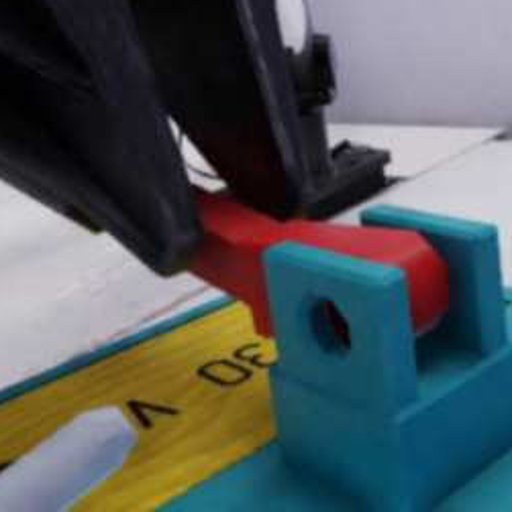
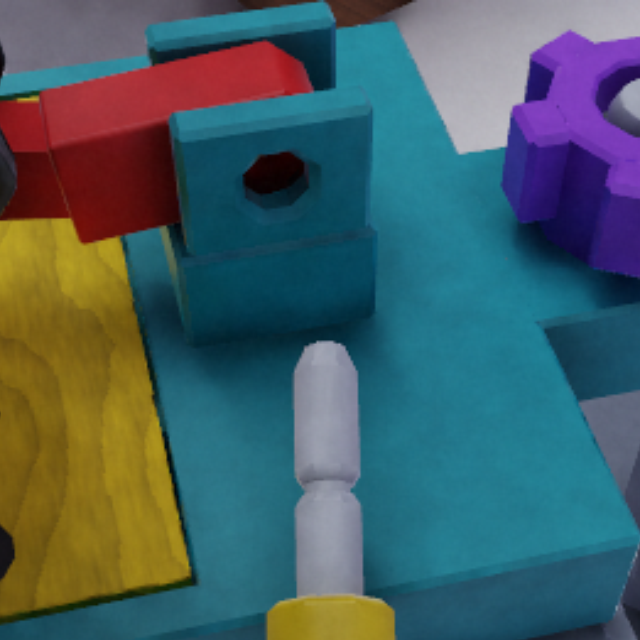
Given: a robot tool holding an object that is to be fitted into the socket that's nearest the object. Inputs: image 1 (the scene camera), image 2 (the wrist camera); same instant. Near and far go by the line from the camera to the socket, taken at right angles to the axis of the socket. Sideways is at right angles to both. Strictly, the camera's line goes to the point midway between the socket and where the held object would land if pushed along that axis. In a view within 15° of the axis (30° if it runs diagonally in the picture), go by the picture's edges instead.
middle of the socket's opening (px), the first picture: [323, 330]
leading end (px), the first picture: [126, 419]
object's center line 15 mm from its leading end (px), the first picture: [22, 500]
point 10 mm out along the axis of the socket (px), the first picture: [272, 356]
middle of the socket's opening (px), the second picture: [278, 187]
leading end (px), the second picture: [325, 348]
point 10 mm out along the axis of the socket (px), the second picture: [293, 233]
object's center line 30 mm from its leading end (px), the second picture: [329, 578]
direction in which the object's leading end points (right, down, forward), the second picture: [-0.02, -0.97, 0.25]
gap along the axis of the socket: 33.1 mm
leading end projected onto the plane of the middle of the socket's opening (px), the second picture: [274, 183]
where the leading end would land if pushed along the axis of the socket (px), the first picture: [320, 325]
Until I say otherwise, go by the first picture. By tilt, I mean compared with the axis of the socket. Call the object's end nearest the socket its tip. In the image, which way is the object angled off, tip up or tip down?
Tip up
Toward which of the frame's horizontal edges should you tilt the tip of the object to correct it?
Toward the bottom edge
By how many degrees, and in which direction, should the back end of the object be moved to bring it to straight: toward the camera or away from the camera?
20°, toward the camera
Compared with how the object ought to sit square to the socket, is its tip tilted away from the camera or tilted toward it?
Toward it
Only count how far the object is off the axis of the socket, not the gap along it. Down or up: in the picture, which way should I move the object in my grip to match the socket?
down
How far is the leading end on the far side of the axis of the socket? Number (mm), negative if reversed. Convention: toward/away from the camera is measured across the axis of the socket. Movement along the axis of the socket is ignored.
+0.2
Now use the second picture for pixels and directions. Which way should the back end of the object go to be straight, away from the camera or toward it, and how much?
Toward the camera, 18 degrees.
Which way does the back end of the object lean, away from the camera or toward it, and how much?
Away from the camera, 18 degrees.
